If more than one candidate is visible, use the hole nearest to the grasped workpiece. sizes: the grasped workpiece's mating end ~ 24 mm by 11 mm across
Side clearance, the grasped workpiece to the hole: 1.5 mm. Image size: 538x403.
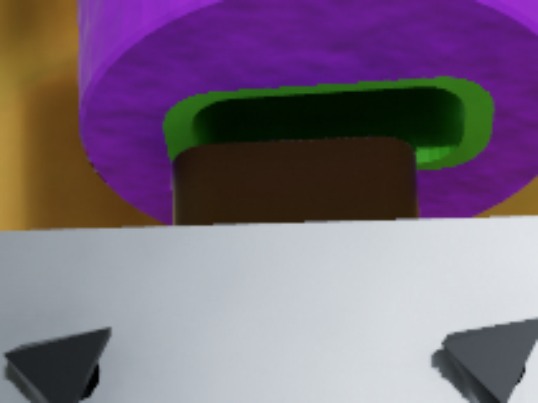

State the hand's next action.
Shift the grasped workpiece 3.6 mm right and 1.1 mm toward the camera. Then slide it straight in.

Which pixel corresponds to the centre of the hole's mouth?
(328, 132)

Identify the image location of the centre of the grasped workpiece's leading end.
(294, 169)

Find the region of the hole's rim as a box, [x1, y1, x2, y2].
[191, 86, 465, 174]

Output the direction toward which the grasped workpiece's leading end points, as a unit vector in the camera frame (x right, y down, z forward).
[-0.02, -0.95, 0.30]

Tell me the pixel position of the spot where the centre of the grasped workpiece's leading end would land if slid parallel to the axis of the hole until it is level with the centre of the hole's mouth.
(293, 140)

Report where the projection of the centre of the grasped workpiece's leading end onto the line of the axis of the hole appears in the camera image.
(330, 160)
